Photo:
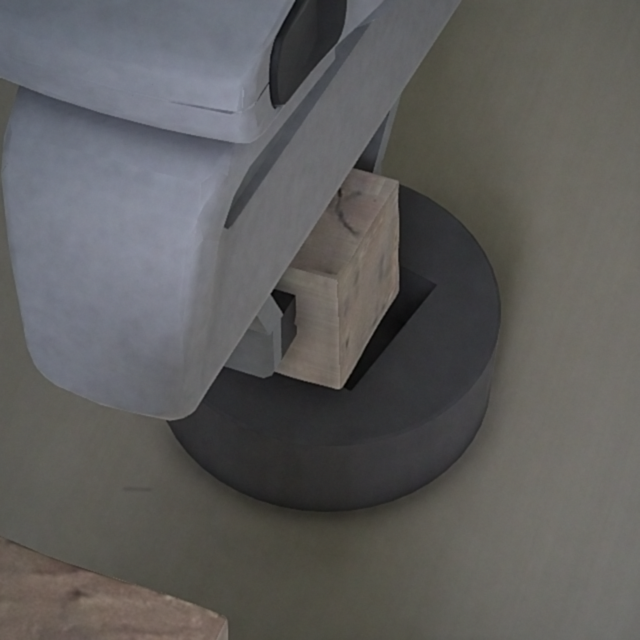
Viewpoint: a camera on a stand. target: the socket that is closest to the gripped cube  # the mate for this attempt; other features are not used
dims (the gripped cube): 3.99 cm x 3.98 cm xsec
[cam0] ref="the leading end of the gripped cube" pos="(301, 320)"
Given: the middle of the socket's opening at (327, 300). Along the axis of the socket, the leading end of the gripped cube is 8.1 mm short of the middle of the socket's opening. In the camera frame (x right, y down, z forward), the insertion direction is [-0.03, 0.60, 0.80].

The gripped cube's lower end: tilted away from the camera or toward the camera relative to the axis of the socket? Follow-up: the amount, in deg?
8° toward
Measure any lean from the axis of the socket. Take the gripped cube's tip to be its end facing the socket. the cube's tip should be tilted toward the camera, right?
no
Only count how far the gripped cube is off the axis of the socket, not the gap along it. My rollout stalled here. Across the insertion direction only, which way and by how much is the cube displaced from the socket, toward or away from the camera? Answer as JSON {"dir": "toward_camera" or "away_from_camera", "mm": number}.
{"dir": "toward_camera", "mm": 13.4}
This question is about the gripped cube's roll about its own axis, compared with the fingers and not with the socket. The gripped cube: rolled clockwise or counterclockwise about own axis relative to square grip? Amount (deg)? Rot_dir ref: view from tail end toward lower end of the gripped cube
1° counterclockwise
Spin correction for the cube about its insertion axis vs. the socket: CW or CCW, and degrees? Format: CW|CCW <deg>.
CW 10
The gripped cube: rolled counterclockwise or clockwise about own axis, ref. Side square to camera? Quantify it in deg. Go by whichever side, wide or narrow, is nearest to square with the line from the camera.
25° clockwise
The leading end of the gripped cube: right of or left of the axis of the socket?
Left
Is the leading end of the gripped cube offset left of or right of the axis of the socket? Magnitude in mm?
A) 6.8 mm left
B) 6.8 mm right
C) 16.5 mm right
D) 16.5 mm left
A
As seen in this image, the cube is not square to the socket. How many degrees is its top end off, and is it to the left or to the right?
3 degrees, to the left
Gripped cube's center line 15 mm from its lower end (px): (299, 280)
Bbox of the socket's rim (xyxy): [215, 214, 437, 391]
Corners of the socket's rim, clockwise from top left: (304, 214), (437, 284), (351, 391), (215, 316)
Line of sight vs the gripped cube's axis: 45°
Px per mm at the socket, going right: 3.7
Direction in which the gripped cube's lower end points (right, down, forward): [0.02, 0.71, 0.71]
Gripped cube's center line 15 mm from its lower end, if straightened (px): (302, 286)
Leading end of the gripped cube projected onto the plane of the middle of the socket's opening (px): (300, 339)
